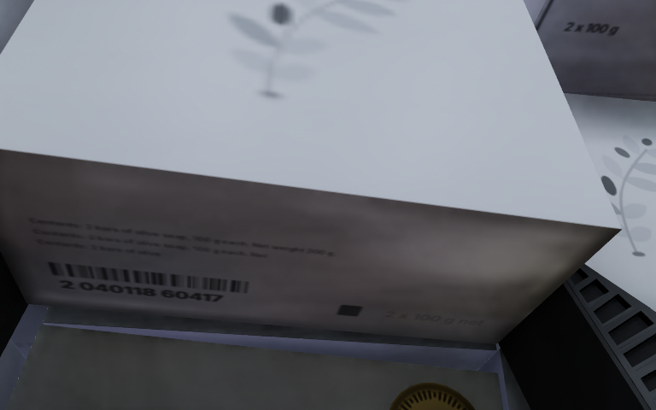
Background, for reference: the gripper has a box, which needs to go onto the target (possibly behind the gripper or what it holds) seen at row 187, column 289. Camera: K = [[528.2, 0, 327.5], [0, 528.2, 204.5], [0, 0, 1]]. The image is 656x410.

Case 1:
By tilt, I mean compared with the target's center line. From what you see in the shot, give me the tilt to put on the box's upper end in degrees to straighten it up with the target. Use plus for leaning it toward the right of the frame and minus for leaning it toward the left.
-3°
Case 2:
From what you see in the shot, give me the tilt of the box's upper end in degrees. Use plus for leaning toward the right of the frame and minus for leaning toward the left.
3°
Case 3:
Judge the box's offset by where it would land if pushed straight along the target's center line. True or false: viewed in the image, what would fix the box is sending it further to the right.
True
